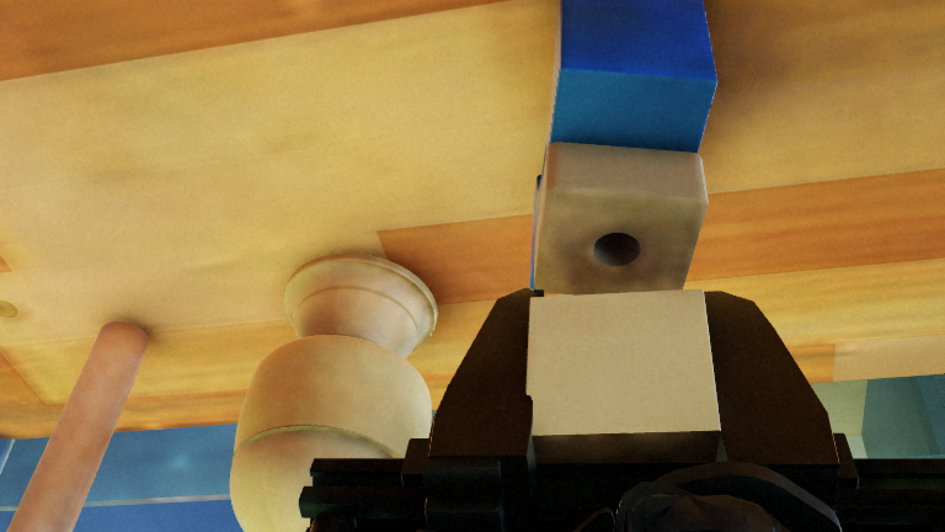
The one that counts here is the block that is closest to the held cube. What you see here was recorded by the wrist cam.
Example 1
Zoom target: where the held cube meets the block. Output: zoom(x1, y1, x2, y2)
zoom(520, 130, 910, 520)
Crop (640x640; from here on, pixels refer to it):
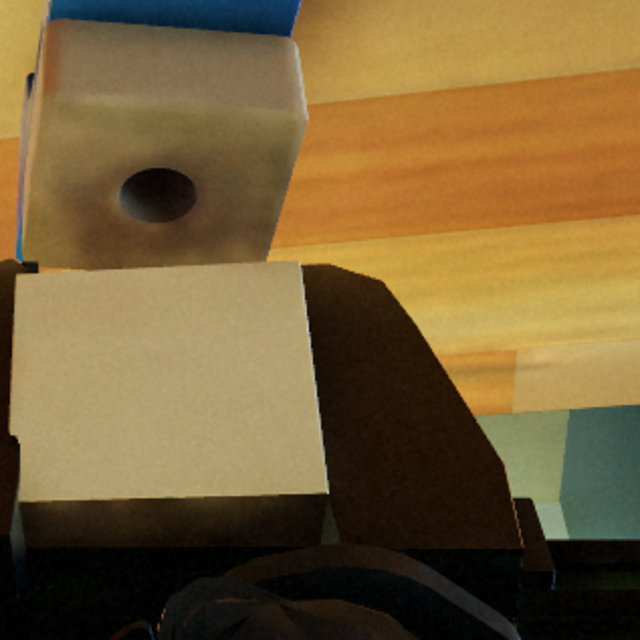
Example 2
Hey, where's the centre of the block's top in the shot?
(157, 196)
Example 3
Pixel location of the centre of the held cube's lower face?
(162, 353)
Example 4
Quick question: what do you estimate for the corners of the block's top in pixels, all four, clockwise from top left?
(41, 92), (313, 114), (261, 289), (18, 269)
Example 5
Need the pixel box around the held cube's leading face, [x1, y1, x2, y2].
[15, 259, 300, 435]
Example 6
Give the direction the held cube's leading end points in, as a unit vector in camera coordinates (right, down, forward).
[0.07, -0.72, 0.69]
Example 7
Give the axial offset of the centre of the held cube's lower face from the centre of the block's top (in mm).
20.3 mm
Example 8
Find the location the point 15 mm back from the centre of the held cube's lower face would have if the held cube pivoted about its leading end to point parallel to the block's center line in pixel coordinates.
(167, 465)
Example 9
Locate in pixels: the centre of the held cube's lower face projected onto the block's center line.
(163, 328)
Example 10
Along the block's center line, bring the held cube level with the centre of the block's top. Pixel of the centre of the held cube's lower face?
(156, 222)
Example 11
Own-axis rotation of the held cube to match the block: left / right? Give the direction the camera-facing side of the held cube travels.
Right
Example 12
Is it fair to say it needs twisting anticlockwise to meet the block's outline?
No
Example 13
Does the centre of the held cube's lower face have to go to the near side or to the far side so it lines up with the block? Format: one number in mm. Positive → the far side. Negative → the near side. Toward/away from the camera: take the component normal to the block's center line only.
-4.3
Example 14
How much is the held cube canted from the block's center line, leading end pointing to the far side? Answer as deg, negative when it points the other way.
0
